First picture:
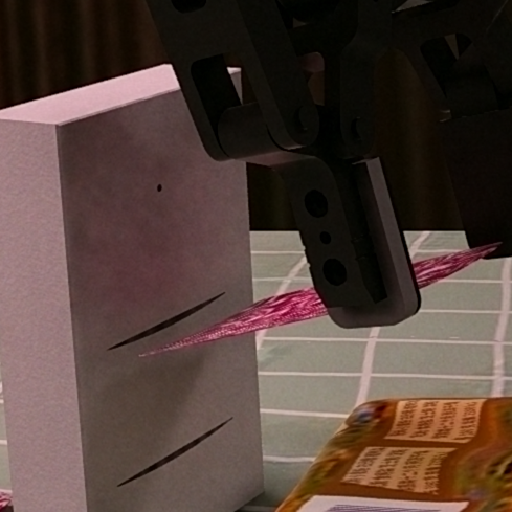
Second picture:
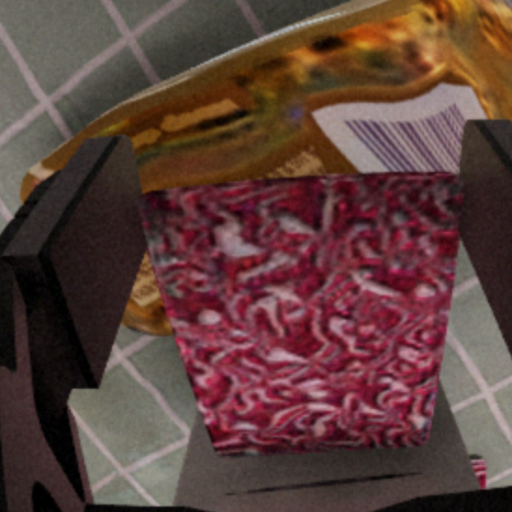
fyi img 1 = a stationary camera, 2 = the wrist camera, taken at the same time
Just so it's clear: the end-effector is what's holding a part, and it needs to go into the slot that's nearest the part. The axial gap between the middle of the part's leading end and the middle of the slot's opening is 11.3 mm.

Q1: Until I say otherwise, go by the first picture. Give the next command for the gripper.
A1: Swing the part's rear end 17° toward the bottom of the picture and 12° further from the camera, pivoting on its leading end. Then push it straight in.
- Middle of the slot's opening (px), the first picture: (168, 322)
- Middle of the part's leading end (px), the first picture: (199, 329)
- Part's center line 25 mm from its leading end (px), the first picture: (264, 314)
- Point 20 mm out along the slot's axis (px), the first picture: (225, 334)
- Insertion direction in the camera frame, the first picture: [-0.73, -0.06, 0.68]
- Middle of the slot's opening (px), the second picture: (326, 483)
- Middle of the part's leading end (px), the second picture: (322, 452)
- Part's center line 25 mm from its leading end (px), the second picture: (317, 400)
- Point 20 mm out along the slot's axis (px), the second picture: (317, 427)
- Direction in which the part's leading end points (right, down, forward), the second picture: [0.03, 0.75, 0.66]
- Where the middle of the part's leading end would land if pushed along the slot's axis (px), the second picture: (327, 483)
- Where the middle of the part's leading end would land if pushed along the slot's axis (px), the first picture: (168, 323)
